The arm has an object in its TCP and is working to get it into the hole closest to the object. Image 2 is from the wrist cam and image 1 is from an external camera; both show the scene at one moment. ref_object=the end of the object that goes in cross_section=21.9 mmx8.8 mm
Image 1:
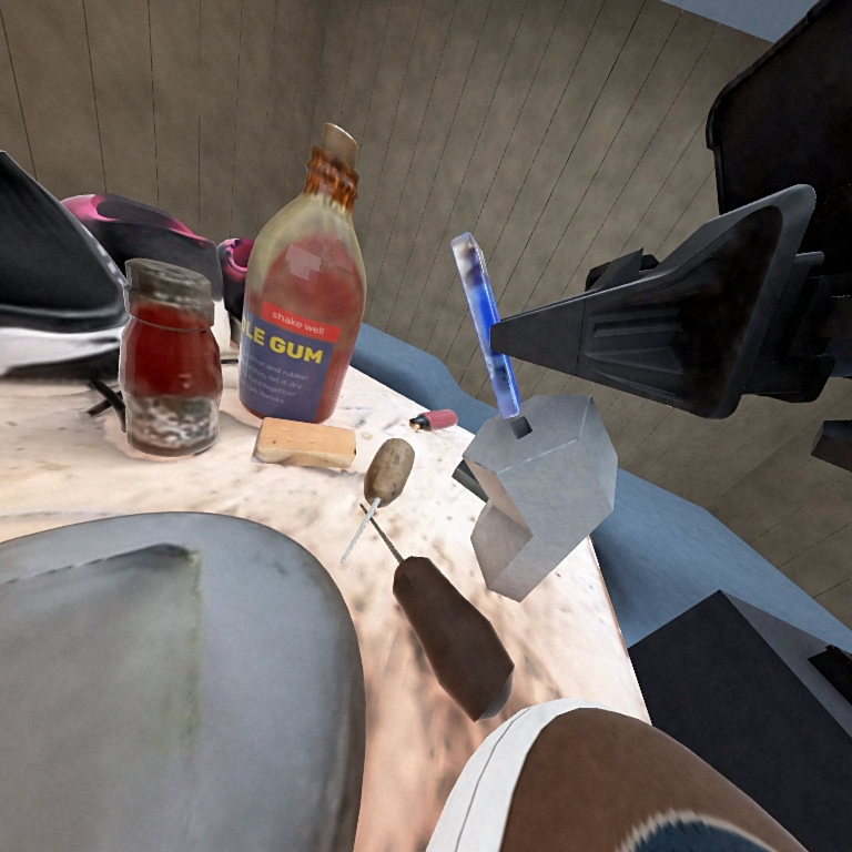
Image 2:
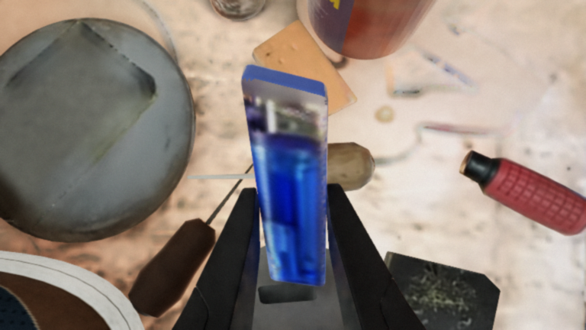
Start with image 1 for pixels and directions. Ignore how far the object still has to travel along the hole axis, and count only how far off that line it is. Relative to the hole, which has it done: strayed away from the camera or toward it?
away
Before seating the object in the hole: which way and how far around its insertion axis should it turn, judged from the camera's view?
counterclockwise 13.6°
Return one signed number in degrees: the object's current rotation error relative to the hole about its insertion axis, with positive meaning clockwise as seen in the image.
13.6
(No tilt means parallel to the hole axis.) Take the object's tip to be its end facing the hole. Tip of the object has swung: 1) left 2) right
1
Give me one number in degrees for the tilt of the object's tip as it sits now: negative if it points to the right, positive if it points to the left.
+11.6°
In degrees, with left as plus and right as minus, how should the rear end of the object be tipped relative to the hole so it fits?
+11.6°
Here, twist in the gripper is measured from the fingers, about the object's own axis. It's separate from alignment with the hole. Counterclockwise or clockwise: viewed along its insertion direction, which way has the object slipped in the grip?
It has slipped clockwise in the grip.
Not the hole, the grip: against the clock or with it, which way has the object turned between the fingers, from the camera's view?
with
